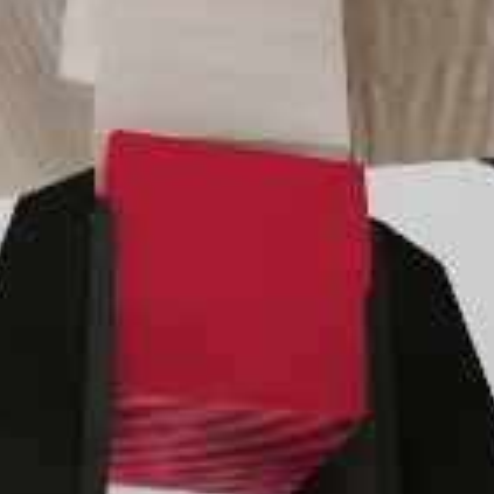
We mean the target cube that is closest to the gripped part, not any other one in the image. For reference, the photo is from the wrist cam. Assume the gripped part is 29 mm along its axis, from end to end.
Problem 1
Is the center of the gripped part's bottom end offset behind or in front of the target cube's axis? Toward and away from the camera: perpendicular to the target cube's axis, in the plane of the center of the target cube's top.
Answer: in front
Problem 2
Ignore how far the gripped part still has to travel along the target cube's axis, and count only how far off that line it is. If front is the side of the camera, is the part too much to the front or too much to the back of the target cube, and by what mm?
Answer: Too much to the front, 5.9 mm.
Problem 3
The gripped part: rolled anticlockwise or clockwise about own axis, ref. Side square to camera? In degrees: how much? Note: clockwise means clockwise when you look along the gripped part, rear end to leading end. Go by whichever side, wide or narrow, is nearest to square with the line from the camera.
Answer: 13° clockwise
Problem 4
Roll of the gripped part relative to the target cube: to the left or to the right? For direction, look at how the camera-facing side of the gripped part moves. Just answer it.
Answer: right
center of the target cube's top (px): [212, 210]
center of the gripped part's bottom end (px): [210, 214]
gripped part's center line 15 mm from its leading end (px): [209, 329]
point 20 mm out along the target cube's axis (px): [209, 354]
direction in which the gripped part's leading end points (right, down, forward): [0.04, -0.87, 0.49]
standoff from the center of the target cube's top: 4.5 mm
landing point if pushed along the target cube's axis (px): [211, 184]
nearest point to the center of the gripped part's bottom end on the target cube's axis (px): [211, 241]
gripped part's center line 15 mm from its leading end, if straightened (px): [208, 327]
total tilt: 1°
